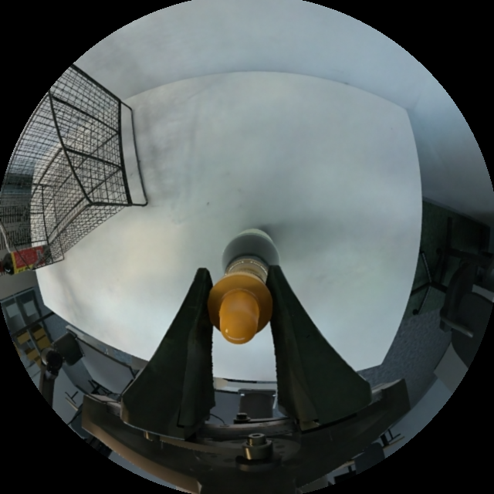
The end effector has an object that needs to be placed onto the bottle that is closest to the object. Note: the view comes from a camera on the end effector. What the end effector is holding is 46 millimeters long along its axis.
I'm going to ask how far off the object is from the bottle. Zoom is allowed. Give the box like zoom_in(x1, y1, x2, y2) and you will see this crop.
zoom_in(140, 230, 320, 410)
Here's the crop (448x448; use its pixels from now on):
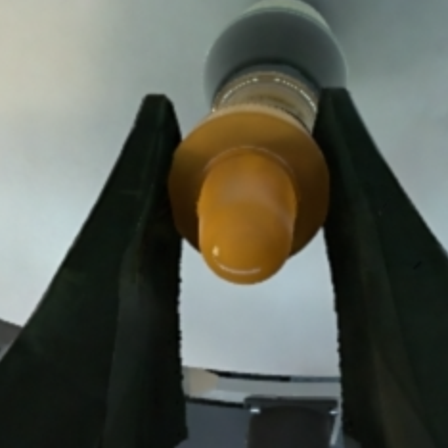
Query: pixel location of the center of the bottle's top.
x=261, y=156
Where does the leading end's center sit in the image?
x=249, y=171
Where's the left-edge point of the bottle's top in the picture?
x=207, y=144
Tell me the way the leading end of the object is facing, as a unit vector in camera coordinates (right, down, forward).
[-0.02, 0.08, 1.00]
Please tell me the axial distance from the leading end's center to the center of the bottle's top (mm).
5 mm
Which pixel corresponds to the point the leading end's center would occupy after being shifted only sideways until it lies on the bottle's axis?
x=259, y=165
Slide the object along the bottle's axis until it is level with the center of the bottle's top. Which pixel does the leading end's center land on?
x=251, y=161
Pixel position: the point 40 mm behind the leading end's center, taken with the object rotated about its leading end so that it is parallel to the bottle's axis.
x=220, y=294
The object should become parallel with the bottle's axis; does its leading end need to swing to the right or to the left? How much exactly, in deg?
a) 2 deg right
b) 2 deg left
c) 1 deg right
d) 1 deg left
a
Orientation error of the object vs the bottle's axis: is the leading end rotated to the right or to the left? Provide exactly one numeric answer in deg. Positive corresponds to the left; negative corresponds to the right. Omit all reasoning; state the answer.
2
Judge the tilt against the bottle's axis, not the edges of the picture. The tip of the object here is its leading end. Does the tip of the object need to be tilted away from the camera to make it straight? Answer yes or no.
no
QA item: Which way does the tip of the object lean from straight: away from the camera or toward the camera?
The tip leans 14° away from the camera.
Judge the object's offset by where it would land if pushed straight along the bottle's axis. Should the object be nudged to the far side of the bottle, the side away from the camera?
No
